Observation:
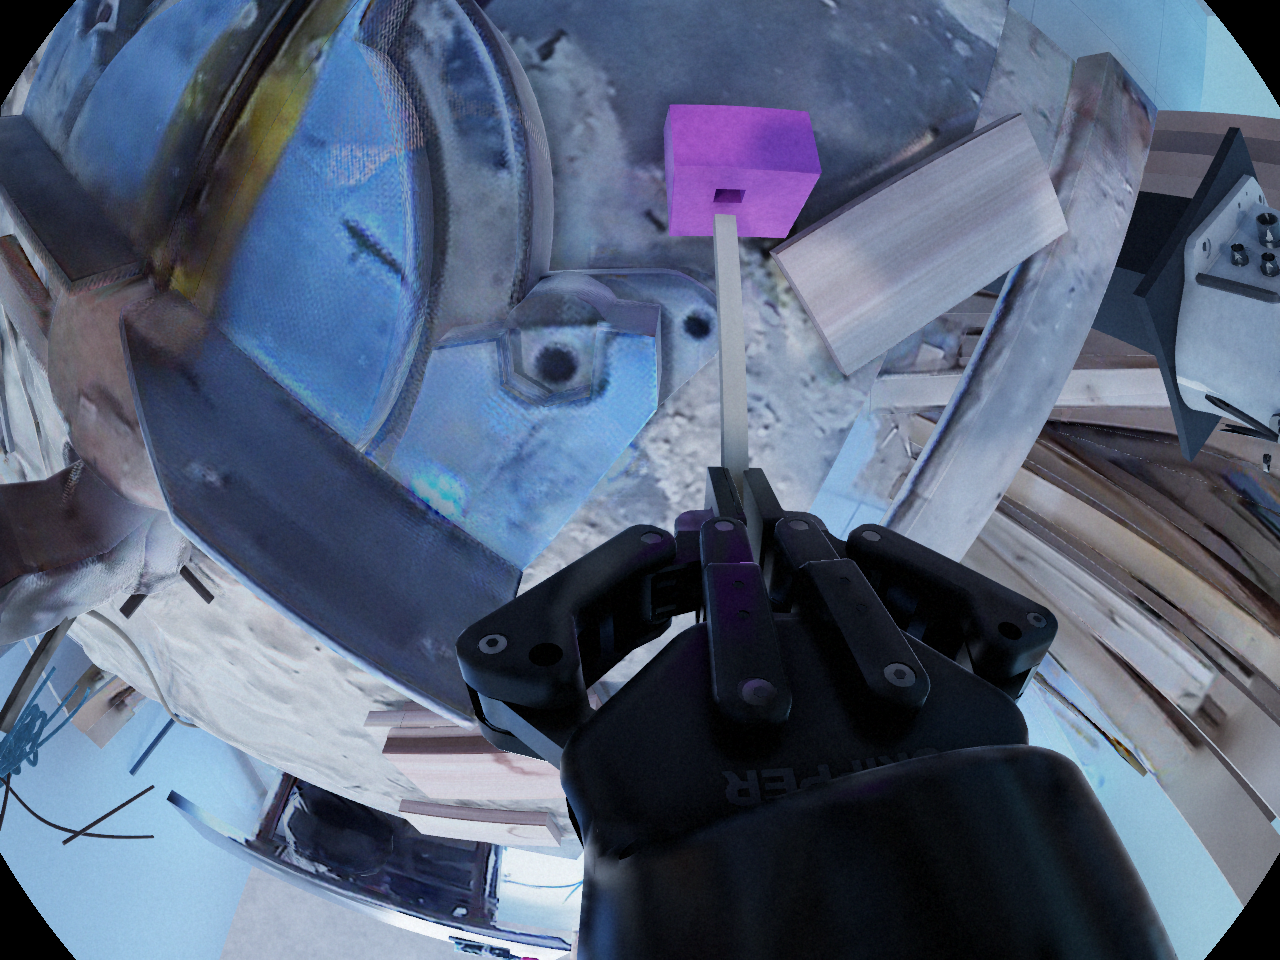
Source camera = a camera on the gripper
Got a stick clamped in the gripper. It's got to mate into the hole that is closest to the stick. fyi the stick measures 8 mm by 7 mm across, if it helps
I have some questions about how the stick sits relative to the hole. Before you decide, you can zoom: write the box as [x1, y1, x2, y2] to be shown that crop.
[640, 150, 780, 290]
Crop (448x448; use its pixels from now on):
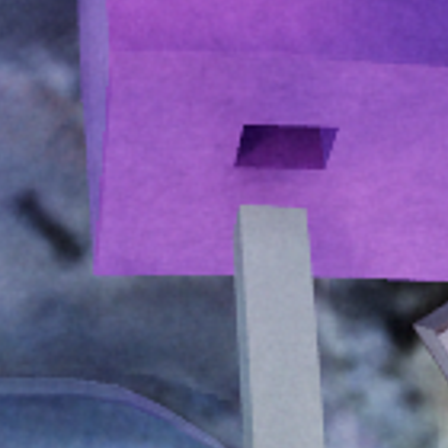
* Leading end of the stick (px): (268, 222)
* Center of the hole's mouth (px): (285, 147)
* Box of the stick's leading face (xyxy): [232, 204, 306, 240]
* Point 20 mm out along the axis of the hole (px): (300, 291)
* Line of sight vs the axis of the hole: 59 deg
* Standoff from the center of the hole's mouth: 7.0 mm
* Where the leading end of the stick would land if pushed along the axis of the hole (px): (263, 174)
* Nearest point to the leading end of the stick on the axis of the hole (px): (290, 196)
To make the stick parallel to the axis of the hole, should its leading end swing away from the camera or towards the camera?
Towards
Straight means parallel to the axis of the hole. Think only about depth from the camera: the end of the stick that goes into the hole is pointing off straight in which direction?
Away from the camera
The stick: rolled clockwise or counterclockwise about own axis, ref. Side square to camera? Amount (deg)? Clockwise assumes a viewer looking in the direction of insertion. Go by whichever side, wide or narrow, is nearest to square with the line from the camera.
Clockwise, 11 deg
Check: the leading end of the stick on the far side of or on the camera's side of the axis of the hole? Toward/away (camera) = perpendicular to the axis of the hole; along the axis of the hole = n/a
Far side
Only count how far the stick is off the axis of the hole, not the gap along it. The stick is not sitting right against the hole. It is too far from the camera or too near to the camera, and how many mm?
Too far from the camera, by 6.3 mm.
